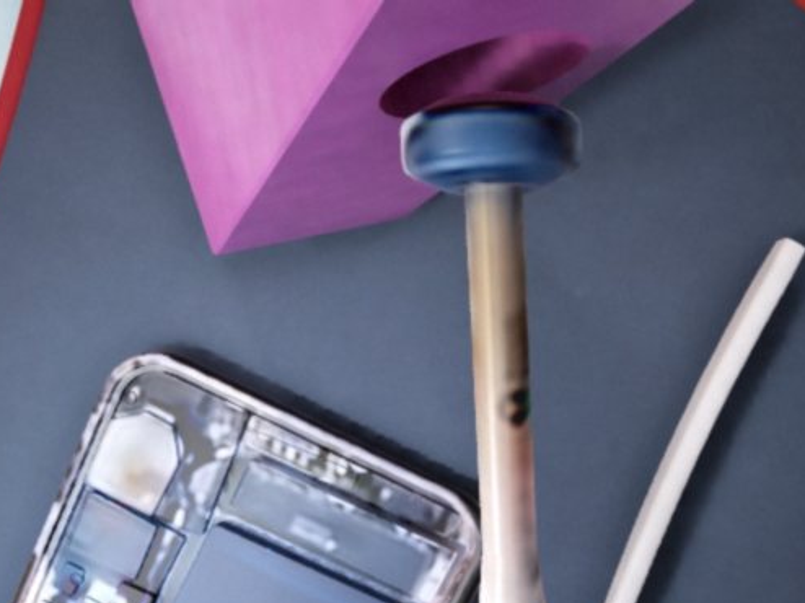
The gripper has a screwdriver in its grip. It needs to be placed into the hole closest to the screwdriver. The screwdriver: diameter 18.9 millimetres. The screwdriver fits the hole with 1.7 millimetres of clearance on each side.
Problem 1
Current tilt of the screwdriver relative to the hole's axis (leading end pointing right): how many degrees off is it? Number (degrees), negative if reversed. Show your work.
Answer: Leading end at (490, 105)
50 mm back along its center line: (507, 567)
If it were straight, that would be at (611, 553)
The difference has a component of 103.5 px left
At about 8.77 px/mm, that's 103.5 / 8.77 = 11.8 mm
Its rear end leans asin(11.8 / 50) = 14° that way, so its leading end points right
Answer: 14

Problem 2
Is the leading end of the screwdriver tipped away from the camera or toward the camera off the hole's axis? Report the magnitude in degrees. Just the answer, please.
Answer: 0 degrees

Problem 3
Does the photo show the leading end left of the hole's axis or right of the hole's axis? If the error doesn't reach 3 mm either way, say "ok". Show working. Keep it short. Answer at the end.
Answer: Leading end at (490, 105), hole at (484, 78)
Gap along the axis ≈ 2.3 mm
Pushed straight in, it lands at (484, 83)
Its miss has a component of 1.7 px left
Scale that way ≈ 9.71 px/mm
Offset = 1.7 / 9.71 = 0.2 mm
Answer: ok

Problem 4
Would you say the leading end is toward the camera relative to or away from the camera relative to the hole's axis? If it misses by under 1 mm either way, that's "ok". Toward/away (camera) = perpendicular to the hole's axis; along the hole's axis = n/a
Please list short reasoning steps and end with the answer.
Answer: Leading end at (490, 105), hole at (484, 78)
Gap along the axis ≈ 2.3 mm
Pushed straight in, it lands at (484, 83)
Its miss has a component of 4.4 px away from the camera
Scale that way ≈ 2.78 px/mm
Offset = 4.4 / 2.78 = 1.6 mm
Answer: away
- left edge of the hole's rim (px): (380, 109)
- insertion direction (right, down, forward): [-0.27, -0.95, -0.15]
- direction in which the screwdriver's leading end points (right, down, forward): [-0.03, -0.98, -0.17]
